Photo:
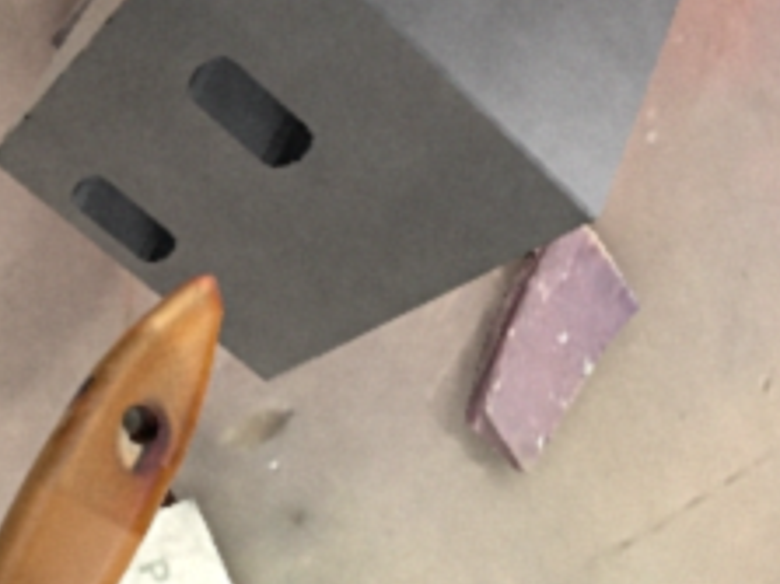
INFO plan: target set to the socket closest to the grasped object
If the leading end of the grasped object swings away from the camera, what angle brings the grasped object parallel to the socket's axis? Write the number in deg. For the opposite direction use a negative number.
+1
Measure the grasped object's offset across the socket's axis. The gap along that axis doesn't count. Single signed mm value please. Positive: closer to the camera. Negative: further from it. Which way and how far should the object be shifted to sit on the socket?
2
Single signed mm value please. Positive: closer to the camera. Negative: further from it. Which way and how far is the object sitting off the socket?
-2
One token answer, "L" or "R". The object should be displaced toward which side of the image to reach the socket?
L
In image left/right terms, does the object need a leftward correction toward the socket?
Yes
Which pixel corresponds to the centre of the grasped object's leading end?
[209, 279]
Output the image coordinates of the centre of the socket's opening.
[249, 114]
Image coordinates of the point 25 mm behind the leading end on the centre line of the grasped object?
[144, 397]
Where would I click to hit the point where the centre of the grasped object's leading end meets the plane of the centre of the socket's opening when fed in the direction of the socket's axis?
[280, 142]
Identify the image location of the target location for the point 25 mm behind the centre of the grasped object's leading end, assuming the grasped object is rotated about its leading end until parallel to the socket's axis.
[147, 396]
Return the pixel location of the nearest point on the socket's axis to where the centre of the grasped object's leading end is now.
[175, 250]
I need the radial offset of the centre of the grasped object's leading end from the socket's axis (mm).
7
